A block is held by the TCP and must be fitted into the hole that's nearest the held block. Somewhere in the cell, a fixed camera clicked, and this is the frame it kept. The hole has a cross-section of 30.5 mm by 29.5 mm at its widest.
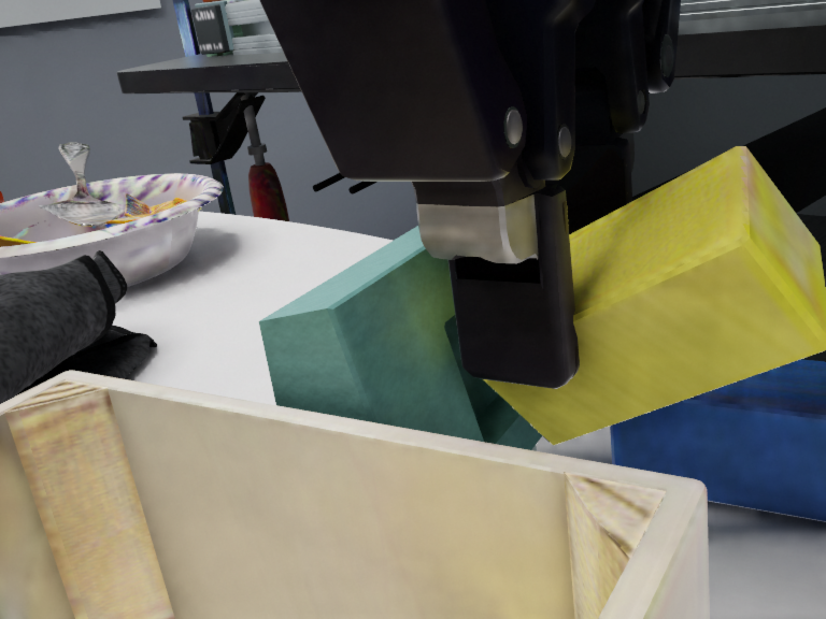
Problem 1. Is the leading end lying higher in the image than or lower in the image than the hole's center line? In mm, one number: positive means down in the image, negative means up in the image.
0.7

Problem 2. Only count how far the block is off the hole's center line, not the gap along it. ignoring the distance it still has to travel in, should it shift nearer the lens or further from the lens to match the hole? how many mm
further from the lens, 1.8 mm

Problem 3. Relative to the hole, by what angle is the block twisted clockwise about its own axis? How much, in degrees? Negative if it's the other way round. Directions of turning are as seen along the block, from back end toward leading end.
-23

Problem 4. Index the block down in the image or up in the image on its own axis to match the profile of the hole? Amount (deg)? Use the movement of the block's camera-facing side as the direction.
Up, 23°

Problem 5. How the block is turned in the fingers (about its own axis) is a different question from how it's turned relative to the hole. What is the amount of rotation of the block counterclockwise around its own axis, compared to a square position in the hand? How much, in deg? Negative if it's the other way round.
24

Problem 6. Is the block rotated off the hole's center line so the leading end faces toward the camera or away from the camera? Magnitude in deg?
Away, 5°

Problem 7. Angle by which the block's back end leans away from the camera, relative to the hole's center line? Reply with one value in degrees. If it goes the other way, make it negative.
-5

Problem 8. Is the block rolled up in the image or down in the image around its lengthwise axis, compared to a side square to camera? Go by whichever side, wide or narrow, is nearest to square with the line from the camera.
Down

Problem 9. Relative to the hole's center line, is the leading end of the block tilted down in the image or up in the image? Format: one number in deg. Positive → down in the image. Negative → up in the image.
14

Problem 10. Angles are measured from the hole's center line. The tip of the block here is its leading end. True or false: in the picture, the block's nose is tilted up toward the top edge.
False

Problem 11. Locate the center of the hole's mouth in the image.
(496, 358)

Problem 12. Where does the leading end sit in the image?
(520, 359)

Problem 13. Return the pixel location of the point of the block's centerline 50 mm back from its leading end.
(737, 262)

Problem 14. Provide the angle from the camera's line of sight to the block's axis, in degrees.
57°

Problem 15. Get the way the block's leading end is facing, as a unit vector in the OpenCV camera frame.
[-0.70, 0.38, 0.61]

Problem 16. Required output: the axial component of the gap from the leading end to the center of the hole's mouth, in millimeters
6.7 mm

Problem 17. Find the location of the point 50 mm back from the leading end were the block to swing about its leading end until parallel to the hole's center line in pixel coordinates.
(764, 328)

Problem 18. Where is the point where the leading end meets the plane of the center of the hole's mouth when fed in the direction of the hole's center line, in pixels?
(493, 362)

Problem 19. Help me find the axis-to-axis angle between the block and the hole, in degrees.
15°
